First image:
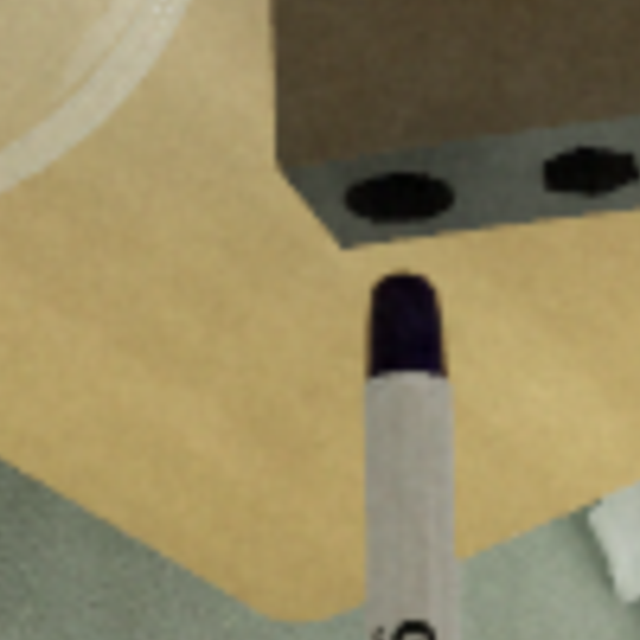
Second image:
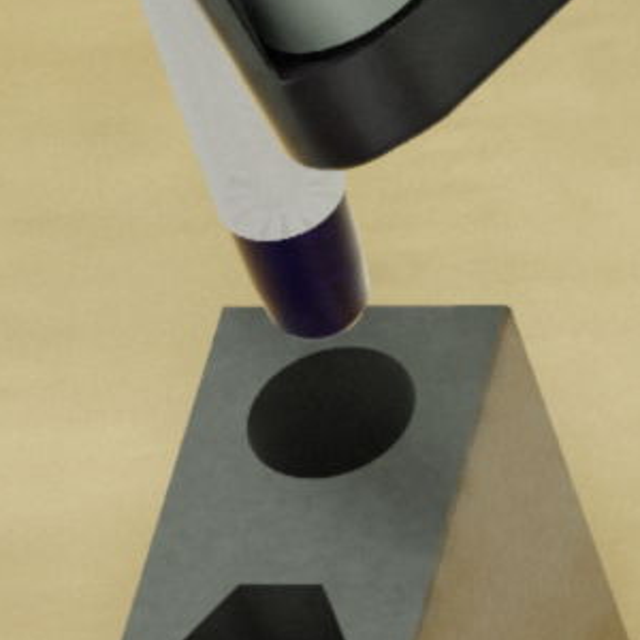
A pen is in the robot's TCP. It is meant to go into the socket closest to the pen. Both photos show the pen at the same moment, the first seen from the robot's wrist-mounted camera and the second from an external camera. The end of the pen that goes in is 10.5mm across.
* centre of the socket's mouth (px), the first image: (399, 198)
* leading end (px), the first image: (402, 277)
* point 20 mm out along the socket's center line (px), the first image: (407, 345)
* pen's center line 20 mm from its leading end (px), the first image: (407, 432)
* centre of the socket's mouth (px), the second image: (330, 412)
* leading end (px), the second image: (325, 316)
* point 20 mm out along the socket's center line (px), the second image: (266, 245)
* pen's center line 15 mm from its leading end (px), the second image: (279, 186)
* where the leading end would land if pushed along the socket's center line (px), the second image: (363, 418)
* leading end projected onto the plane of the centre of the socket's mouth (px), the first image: (397, 188)
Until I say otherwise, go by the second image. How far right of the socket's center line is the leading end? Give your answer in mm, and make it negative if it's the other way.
+2
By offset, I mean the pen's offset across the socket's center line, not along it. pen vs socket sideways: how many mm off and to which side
2 mm, right
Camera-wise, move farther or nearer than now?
Farther
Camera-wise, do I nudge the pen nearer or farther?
farther
